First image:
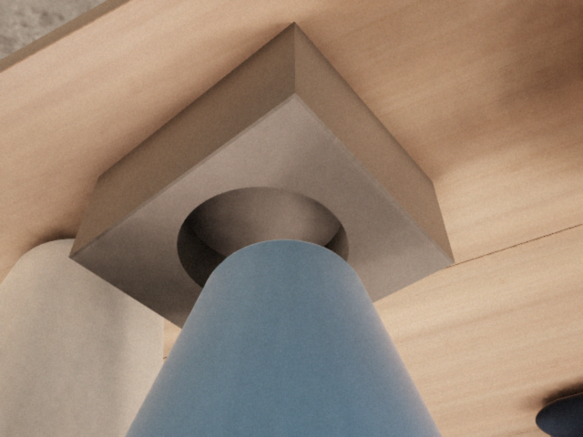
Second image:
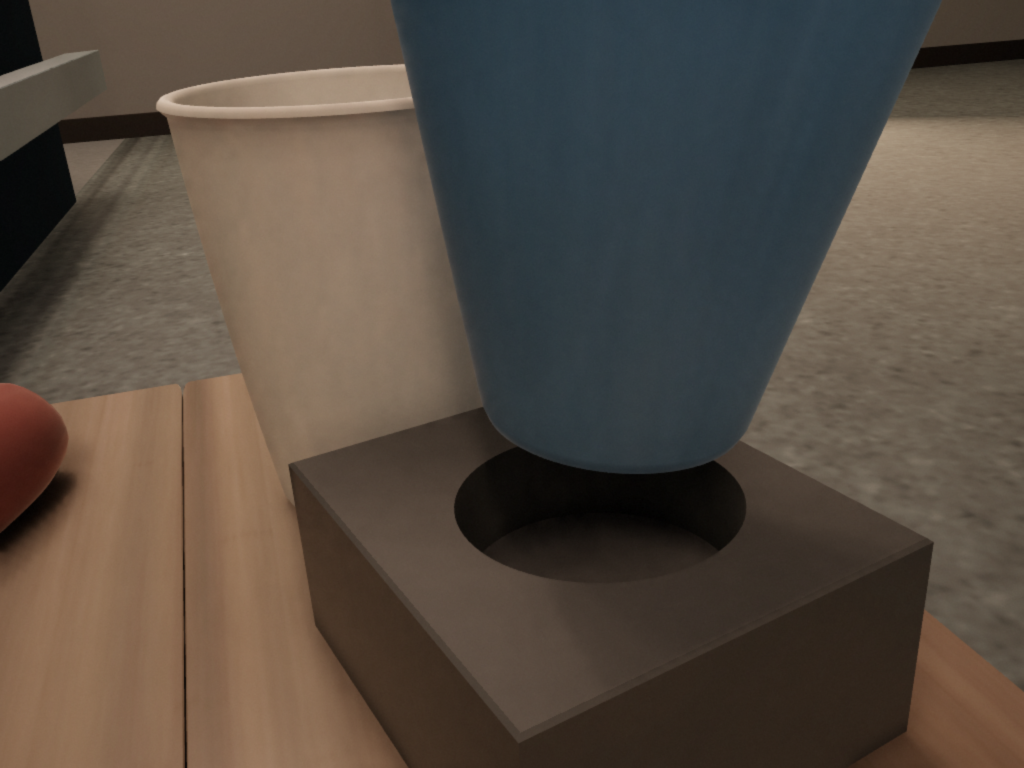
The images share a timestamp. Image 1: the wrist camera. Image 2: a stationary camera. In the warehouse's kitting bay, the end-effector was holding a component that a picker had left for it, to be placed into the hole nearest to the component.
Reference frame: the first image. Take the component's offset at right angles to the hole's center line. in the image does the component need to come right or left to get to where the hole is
left
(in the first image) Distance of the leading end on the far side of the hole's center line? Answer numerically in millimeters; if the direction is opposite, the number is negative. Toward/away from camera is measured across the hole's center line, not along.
-3
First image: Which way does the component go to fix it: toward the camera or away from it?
Away from the camera, 3 mm.
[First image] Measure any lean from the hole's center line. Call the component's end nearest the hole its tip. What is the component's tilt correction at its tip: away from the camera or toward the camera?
The tip needs 5° toward the camera.
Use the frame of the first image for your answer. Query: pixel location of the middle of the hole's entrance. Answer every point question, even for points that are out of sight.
[263, 252]
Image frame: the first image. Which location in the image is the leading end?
[284, 295]
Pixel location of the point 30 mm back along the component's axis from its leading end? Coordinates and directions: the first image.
[284, 388]
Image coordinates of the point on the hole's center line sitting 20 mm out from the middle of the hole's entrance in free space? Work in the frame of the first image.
[260, 305]
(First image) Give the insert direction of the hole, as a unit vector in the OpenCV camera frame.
[0.00, -0.68, 0.73]
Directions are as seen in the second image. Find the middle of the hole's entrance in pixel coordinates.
[598, 497]
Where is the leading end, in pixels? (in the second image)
[612, 414]
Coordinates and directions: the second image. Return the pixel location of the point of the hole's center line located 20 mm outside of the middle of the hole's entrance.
[595, 394]
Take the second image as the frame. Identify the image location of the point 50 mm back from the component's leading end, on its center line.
[642, 94]
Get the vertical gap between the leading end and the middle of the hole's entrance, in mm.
19 mm
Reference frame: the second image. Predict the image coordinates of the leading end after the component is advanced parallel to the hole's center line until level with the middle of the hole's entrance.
[614, 517]
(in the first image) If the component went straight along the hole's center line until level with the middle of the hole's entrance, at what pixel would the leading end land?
[284, 244]
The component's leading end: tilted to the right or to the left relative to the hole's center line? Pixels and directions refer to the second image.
Left
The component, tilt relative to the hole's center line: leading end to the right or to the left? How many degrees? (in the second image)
Left, 5°
